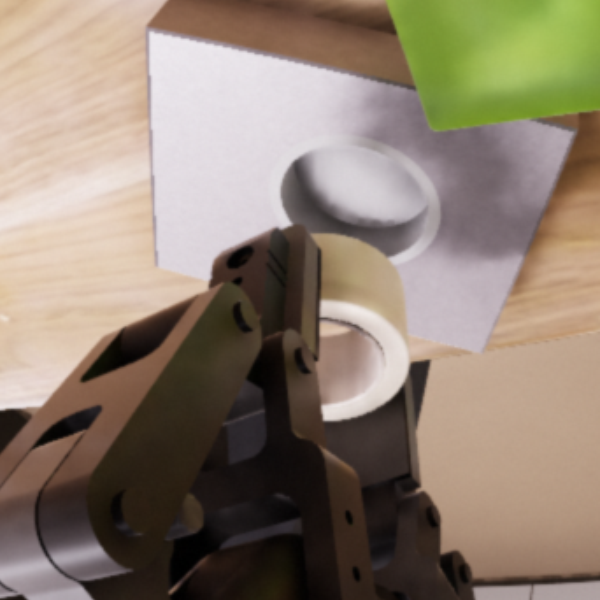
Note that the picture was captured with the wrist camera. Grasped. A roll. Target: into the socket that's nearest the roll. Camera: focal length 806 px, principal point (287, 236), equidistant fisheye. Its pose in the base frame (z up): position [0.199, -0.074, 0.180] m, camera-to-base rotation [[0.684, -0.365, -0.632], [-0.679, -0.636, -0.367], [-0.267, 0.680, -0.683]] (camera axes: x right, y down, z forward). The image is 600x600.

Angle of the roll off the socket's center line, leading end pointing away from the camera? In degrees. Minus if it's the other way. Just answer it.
10
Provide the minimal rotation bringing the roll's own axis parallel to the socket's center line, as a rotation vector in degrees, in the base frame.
[-4, -14, 0]
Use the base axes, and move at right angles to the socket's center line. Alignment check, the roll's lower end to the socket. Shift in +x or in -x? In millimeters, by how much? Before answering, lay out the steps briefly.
Move right ≈ 0.3 mm, along [0.58, -0.82, 0.00]
Move away from the camera ≈ -0.6 mm, along [-0.82, -0.58, 0.00]
x: 0.3 × 0.58 + -0.6 × -0.82 = 0.7 mm
Answer: 0.7 mm +x
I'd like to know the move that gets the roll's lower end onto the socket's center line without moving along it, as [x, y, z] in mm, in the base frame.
[0.6, 0.1, 0.0]
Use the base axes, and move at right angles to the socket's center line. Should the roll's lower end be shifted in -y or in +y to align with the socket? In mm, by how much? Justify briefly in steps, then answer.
Move right ≈ 0.3 mm, along [0.58, -0.82, 0.00]
Move away from the camera ≈ -0.6 mm, along [-0.82, -0.58, 0.00]
y: 0.3 × -0.82 + -0.6 × -0.58 = 0.1 mm
Answer: 0.1 mm +y
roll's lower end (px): (322, 297)
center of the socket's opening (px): (353, 205)
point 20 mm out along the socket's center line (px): (336, 257)
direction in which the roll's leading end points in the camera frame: [0.05, -0.61, 0.79]
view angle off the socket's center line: 43 degrees
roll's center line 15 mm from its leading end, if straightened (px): (306, 344)
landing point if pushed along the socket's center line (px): (351, 206)
